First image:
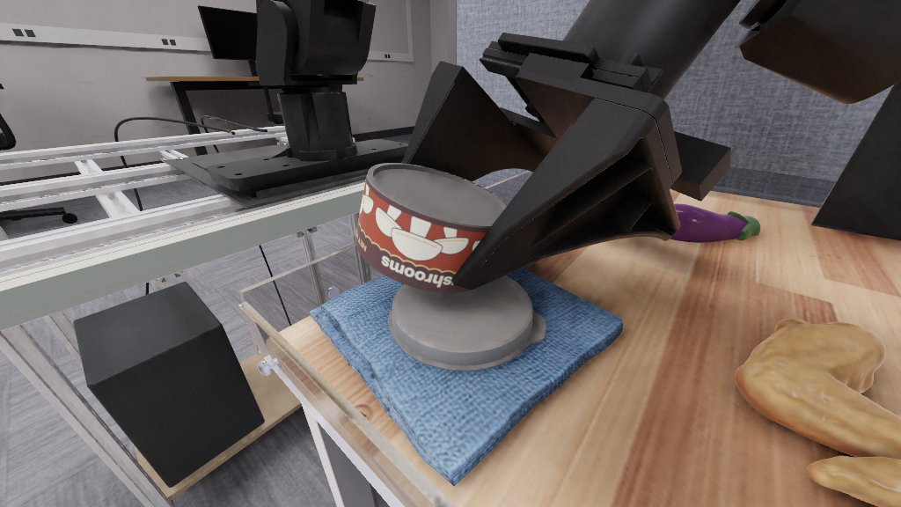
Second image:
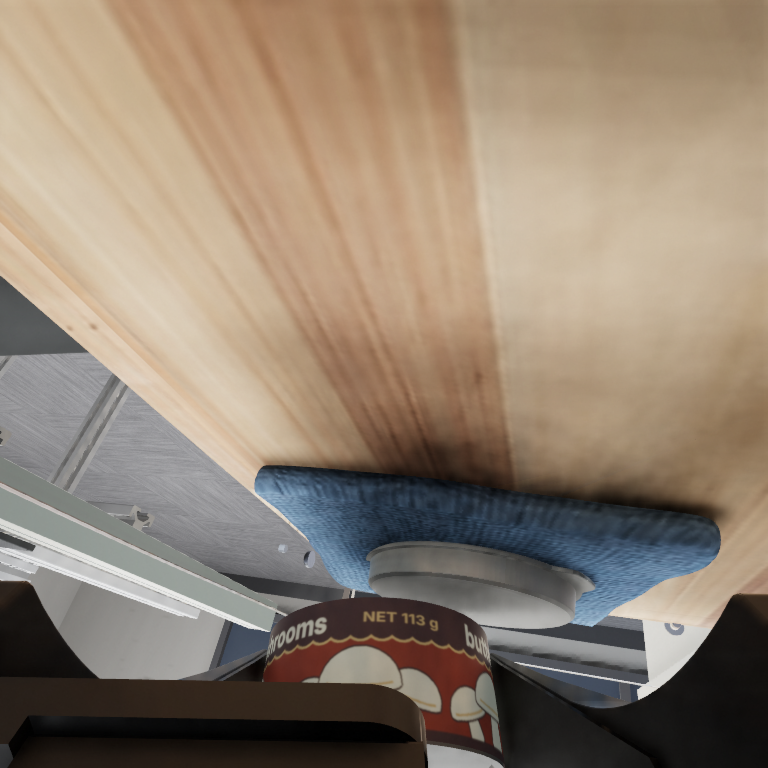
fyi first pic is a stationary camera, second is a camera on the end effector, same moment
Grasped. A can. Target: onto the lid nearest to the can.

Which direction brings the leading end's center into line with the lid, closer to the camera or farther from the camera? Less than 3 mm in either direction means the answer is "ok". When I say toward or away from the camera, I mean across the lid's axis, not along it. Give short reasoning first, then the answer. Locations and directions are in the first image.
The first image: leading end at (425, 249), lid at (461, 299)
The second image: leading end at (378, 645), lid at (466, 604)
Let g be the gap along the axis, d the offset away from the first image's camera, and s the offset to the right in the first image
s ≈ -16.6 mm
In the first image it looks 22.9 mm out along the axis: 0.8 g + 0.6 d + 0.04 s = 22.9
In the second image it looks 15.4 mm out along the axis: 0.98 g - 0.12 d - 0.15 s = 15.4
Solving: g = 15.5 mm, d = 18.7 mm
Final answer: Closer
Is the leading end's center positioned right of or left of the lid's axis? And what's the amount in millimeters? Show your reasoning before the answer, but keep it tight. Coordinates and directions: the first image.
Leading end at (425, 249), lid at (461, 299)
Gap along the axis ≈ 15.6 mm
Pushed straight on, it lands at (426, 277)
Its miss has a component of 34.9 px left
Scale that way ≈ 2.11 px/mm
Offset = 34.9 / 2.11 = 16.5 mm
Final answer: 16.5 mm left
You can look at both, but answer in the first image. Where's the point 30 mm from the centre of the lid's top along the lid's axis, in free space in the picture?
(463, 239)
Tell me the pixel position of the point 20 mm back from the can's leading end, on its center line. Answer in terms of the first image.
(436, 212)
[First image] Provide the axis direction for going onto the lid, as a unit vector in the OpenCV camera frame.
[0.00, 0.88, 0.48]
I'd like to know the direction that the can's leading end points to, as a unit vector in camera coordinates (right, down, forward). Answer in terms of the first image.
[-0.29, 0.84, 0.45]
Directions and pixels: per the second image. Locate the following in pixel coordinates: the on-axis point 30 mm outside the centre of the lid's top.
(457, 721)
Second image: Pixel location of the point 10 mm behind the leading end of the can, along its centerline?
(377, 683)
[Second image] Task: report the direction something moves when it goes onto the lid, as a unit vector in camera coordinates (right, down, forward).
[0.18, -0.81, 0.55]
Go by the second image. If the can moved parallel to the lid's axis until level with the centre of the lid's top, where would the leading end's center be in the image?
(387, 591)
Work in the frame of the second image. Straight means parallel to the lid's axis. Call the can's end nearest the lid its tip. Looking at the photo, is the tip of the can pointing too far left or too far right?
It's pointing too far left.
